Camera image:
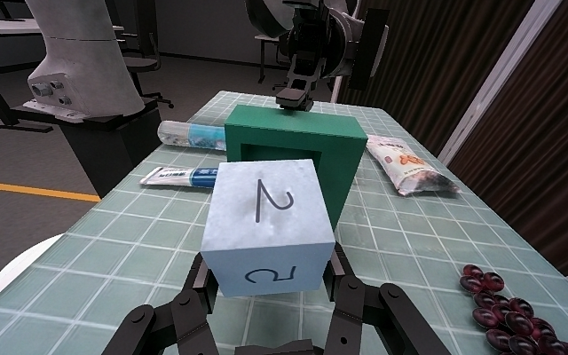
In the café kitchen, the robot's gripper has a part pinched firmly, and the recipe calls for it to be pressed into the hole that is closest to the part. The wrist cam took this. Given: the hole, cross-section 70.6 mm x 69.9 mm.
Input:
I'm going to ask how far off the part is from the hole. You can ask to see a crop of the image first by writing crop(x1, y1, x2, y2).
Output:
crop(200, 90, 440, 330)
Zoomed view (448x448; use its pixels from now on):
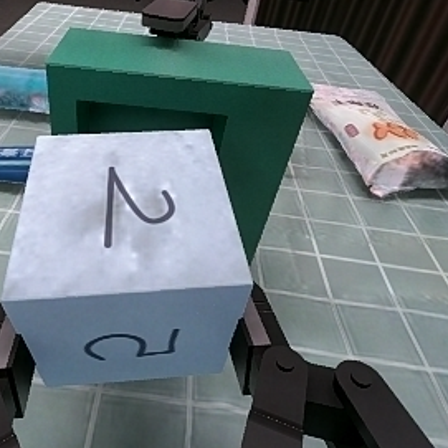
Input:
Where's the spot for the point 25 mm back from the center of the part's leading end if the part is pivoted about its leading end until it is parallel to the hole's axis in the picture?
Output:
[121, 229]
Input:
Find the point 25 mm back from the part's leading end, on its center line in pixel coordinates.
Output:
[129, 234]
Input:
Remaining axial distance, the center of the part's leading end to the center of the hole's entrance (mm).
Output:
23 mm
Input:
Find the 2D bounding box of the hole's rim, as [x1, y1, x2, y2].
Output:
[76, 99, 228, 222]
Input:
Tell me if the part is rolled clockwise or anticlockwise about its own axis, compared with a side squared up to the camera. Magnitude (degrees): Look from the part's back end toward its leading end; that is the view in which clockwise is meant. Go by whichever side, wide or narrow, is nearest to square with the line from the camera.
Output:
1 deg anticlockwise
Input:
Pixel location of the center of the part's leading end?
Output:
[127, 190]
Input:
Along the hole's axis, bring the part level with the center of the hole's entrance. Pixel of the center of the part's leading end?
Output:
[132, 160]
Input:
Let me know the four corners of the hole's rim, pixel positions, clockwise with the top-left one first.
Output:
[76, 99], [228, 115], [203, 222], [79, 210]
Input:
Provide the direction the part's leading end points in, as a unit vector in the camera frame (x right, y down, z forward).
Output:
[-0.08, -0.68, 0.73]
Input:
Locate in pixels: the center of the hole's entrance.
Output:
[146, 167]
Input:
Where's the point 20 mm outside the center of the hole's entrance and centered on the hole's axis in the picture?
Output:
[143, 192]
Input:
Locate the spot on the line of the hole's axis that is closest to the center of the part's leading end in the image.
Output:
[143, 197]
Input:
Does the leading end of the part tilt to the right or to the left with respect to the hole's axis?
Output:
left
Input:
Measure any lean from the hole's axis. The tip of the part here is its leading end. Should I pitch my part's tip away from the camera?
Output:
Yes.
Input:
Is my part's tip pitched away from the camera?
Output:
No.
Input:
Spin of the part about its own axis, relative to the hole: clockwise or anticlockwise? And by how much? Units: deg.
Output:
5 deg anticlockwise
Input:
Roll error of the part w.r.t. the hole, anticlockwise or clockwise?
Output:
anticlockwise
